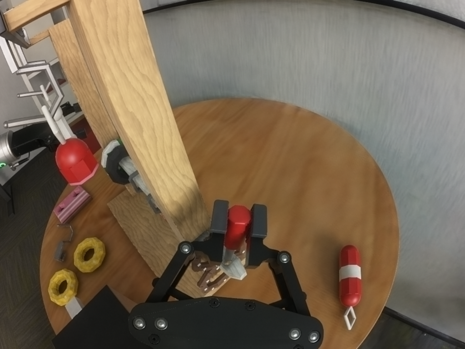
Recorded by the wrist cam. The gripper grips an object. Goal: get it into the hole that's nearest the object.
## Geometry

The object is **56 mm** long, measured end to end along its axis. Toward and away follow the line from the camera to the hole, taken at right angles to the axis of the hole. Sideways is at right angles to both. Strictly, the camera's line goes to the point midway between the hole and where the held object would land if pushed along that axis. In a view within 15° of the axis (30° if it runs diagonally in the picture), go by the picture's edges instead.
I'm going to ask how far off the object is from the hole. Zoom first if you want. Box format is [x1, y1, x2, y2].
[170, 200, 270, 300]
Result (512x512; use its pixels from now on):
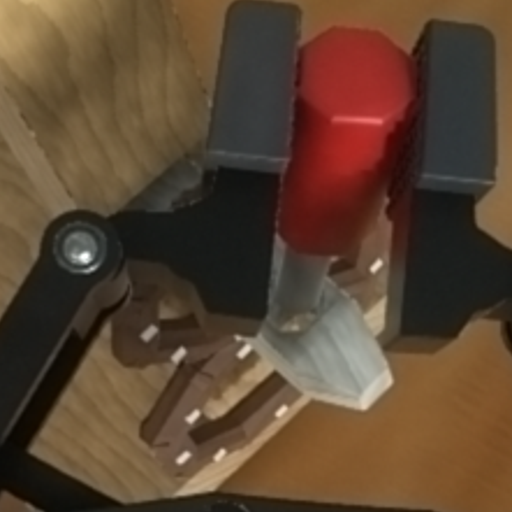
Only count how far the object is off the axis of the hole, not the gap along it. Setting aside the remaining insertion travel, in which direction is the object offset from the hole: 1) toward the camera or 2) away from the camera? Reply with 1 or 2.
1
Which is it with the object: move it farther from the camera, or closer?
Move it farther from the camera, 1.2 mm.
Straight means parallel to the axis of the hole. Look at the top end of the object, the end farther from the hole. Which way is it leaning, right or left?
Right
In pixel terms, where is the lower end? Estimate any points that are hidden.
[292, 307]
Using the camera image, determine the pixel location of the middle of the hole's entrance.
[290, 304]
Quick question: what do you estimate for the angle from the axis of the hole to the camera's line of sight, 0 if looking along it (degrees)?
27°
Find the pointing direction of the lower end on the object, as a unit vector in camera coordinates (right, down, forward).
[-0.14, 0.72, 0.68]
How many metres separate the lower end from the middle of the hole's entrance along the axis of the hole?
0.0013 m
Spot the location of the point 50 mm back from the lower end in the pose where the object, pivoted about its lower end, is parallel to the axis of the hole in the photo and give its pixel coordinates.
[216, 112]
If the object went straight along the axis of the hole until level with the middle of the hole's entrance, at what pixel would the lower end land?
[294, 310]
